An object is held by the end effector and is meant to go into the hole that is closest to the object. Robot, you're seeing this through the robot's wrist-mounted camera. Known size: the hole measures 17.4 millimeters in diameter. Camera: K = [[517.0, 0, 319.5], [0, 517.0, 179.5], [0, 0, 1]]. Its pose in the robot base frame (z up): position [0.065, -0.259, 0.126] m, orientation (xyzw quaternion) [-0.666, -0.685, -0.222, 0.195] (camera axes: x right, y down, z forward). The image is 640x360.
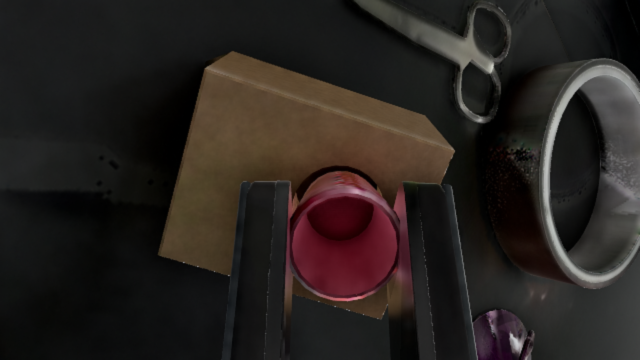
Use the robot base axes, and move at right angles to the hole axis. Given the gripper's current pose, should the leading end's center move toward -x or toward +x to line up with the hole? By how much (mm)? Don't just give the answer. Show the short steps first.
Move to the right ≈ -0.4 mm, along [-0.11, 0.80, 0.58]
Move away from the viewer ≈ 2.8 mm, along [0.94, 0.27, -0.19]
x: -0.4 × -0.11 + 2.8 × 0.94 = 2.7 mm
Answer: +x, 2.7 mm
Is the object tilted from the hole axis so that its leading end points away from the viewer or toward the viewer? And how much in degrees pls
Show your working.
Leading end at x=339, y=205
20 mm back along its center line: x=344, y=246
If it were straight, that would be at x=344, y=259
The difference has a component of 12.9 px toward the viewer
At about 6.3 px/mm, that's 12.9 / 6.3 = 2.0 mm
Its back end leans asin(2.0 / 20) = 6° that way, so its leading end points away from the viewer
Answer: Away, 6°
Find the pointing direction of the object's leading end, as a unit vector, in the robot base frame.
[-0.21, 0.54, -0.81]
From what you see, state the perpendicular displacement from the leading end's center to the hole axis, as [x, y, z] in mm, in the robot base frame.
[2.7, 0.5, -0.8]
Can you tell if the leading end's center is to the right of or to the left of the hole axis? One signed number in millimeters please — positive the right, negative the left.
0.4
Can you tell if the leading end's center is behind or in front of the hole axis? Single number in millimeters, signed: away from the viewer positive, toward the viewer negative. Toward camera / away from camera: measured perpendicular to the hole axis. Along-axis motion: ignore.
-2.8
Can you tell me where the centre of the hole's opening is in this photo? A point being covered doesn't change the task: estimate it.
x=337, y=209
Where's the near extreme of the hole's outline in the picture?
x=334, y=165
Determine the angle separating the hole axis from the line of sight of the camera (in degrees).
23°
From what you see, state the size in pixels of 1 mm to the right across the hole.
5.3
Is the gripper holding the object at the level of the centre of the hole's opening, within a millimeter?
No
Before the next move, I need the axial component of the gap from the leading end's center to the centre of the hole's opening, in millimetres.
5.3 mm
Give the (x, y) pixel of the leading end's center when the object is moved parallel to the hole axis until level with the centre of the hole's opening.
x=338, y=195
